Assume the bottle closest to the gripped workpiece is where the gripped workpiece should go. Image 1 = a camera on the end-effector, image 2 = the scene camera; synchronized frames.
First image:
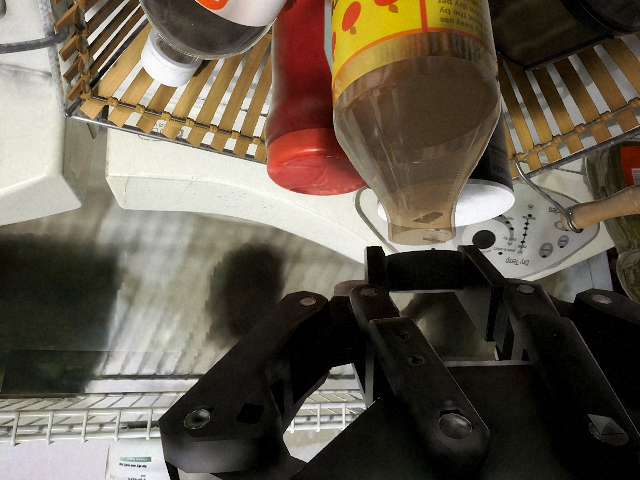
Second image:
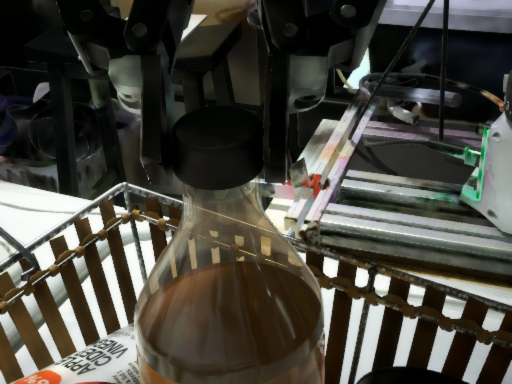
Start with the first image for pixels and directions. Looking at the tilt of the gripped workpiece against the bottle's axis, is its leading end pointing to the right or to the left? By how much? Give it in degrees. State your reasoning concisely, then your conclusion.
Leading end at (422, 255)
10 mm back along its center line: (424, 281)
If it were straight, that would be at (423, 280)
The difference has a component of 0.4 px to the right
At about 2.68 px/mm, that's 0.4 / 2.68 = 0.1 mm
Its tail end leans asin(0.1 / 10) = 1° that way, so its leading end points to the left
So: 1 degree left
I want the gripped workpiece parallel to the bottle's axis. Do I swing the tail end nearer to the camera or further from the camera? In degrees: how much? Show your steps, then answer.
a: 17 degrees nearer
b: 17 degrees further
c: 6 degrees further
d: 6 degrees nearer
If it were straight, the gripped workpiece would be seen about 77° from end-on
It's seen about 83° from end-on
Its tail end leans 83 - 77 = 6° further from the camera, so its leading end points nearer to the camera
So: d
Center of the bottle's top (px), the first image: (421, 237)
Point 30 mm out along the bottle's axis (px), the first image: (425, 314)
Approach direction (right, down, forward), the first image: [0.02, -0.96, 0.26]
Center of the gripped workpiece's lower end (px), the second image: (218, 163)
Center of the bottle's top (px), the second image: (221, 184)
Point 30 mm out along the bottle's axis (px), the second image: (213, 100)
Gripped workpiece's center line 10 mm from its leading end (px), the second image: (217, 137)
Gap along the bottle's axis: 7.4 mm
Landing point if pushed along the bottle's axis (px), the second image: (220, 183)
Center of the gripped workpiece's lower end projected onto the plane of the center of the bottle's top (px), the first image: (421, 237)
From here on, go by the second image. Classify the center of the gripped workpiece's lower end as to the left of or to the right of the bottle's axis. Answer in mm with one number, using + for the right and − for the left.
-0.1
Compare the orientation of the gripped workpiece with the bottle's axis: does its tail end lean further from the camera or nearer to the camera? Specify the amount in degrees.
5 degrees nearer
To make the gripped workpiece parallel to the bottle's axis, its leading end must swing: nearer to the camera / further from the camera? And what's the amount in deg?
5 degrees nearer
